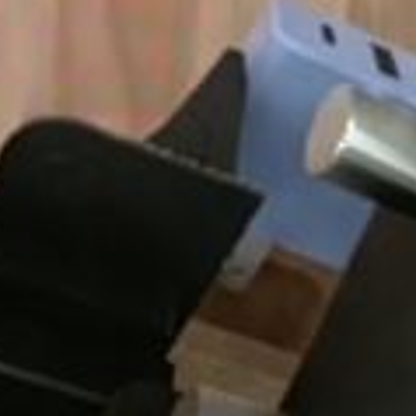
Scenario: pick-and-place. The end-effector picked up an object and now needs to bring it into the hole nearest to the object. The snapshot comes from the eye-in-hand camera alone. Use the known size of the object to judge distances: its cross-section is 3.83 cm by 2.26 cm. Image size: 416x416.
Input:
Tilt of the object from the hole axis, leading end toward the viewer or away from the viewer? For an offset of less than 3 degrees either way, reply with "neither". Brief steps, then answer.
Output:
Leading end at (228, 264)
50 mm back along its center line: (343, 74)
If it were straight, that would be at (343, 73)
The difference has a component of 1.1 px toward the viewer
At about 1.85 px/mm, that's 1.1 / 1.85 = 0.6 mm
Its back end leans asin(0.6 / 50) = 1° that way, so its leading end points away from the viewer
Final answer: neither
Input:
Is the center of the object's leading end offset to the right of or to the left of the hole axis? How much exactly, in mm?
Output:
5.5 mm left
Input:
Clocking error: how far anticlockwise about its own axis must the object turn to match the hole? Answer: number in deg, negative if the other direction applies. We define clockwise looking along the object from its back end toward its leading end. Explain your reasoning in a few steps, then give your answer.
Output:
Across its leading end, its midline runs from (216, 259) to (241, 269)
Matched to the hole, that would run from (216, 259) to (241, 268)
So it's rolled about 2° clockwise
Final answer: +2
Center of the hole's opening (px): (243, 290)
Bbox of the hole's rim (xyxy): [151, 218, 335, 368]
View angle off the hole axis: 54 degrees
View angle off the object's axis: 54 degrees
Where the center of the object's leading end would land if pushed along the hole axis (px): (226, 268)
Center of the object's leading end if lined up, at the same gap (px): (246, 286)
